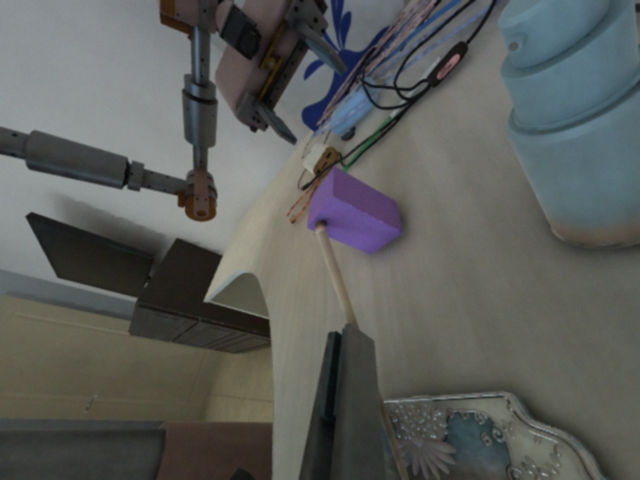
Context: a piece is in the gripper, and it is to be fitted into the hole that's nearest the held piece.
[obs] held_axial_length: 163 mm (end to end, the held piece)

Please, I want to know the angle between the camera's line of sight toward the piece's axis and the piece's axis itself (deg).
53.3
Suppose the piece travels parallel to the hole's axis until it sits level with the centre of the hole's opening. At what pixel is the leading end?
(318, 221)
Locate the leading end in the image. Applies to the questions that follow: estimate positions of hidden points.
(318, 222)
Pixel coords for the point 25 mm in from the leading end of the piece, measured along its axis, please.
(325, 245)
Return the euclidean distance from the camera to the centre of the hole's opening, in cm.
18.8 cm
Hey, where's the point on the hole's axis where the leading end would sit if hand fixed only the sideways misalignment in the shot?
(321, 224)
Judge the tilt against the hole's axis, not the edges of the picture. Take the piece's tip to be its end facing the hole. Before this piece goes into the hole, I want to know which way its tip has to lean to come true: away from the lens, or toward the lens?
Away from the lens
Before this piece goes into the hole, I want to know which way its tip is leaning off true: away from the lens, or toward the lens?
Toward the lens
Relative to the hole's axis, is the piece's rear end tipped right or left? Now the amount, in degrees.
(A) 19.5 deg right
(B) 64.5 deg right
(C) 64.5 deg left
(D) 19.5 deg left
A
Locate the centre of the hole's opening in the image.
(321, 223)
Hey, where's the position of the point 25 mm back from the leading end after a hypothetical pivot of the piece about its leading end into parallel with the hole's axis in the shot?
(315, 244)
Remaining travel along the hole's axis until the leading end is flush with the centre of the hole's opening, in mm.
1.0 mm
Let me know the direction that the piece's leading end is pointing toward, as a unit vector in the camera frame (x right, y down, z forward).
[-0.26, -0.81, 0.53]
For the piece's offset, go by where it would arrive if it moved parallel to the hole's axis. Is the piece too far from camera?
No
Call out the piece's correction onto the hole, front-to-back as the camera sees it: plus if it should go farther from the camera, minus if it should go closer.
+3.0 mm
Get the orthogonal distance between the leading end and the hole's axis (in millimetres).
4.6
